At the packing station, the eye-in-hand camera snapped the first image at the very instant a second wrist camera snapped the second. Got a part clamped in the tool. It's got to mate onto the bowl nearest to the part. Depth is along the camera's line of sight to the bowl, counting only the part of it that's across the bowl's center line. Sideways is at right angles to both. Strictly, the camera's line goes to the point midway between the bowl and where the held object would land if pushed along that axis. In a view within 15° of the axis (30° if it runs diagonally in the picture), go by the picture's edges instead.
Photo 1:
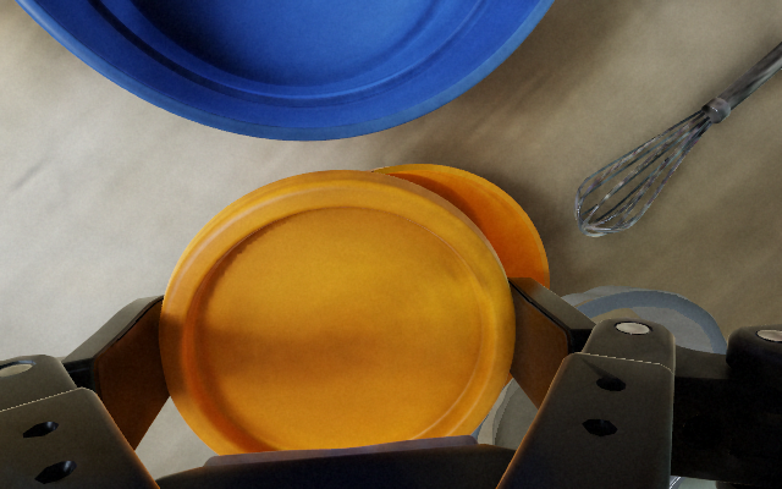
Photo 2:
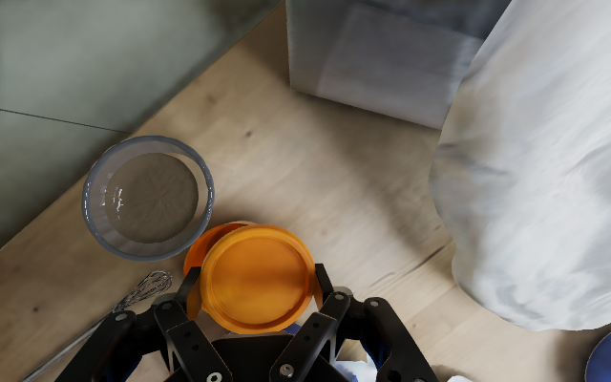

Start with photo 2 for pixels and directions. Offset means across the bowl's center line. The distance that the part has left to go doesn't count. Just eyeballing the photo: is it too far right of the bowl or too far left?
It's too far right.
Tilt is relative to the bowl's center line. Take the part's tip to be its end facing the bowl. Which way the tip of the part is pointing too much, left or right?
It points too much to the left.
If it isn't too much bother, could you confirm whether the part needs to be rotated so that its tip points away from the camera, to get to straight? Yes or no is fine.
No
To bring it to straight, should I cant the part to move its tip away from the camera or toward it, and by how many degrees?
Tip toward the camera, 3°
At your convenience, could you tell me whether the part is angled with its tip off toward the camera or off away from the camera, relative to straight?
Away
